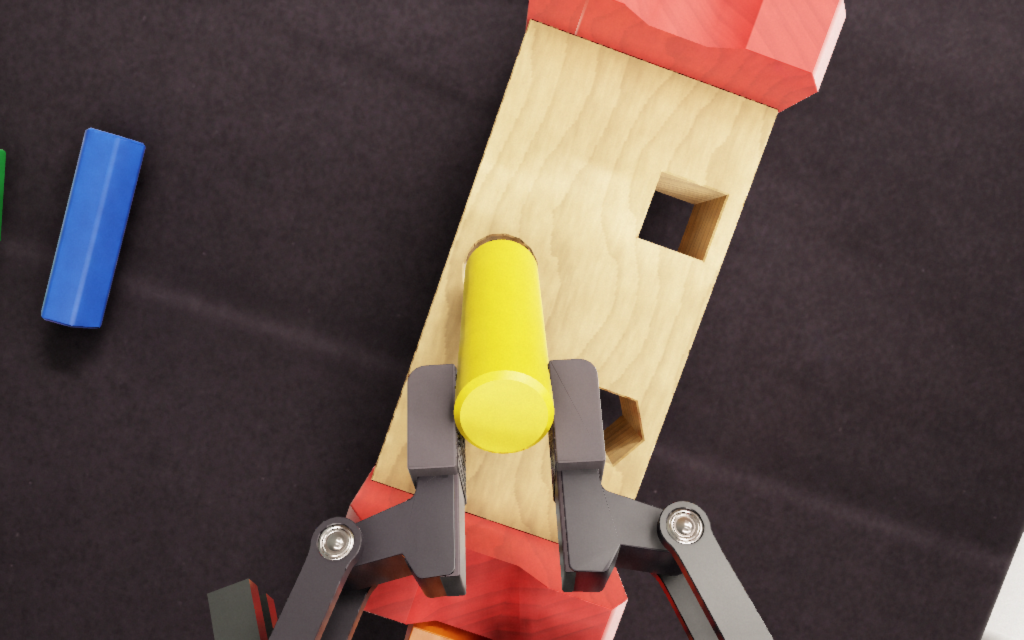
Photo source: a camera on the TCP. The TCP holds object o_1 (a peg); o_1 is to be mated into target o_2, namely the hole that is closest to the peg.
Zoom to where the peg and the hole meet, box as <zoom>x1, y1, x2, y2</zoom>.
<zoom>340, 110, 660, 430</zoom>
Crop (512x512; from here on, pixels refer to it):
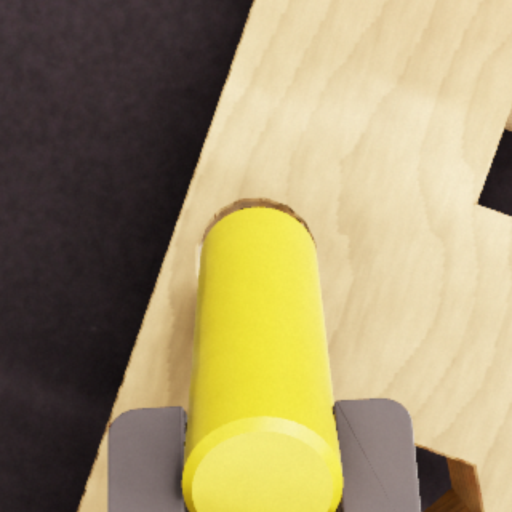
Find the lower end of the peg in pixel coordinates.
[258, 258]
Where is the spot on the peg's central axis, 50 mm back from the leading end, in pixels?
[262, 467]
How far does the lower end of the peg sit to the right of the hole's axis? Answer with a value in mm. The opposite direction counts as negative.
+0.3
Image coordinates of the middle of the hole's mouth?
[256, 259]
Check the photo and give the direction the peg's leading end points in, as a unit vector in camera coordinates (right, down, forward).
[-0.02, -0.47, 0.88]
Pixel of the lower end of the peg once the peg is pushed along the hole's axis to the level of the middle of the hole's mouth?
[258, 258]
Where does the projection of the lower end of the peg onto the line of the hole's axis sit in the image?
[256, 259]
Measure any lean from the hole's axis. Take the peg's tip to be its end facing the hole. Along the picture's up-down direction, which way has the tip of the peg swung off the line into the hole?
Upward
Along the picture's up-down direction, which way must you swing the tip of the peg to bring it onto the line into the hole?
Downward
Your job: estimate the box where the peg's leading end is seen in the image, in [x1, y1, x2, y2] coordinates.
[200, 204, 316, 310]
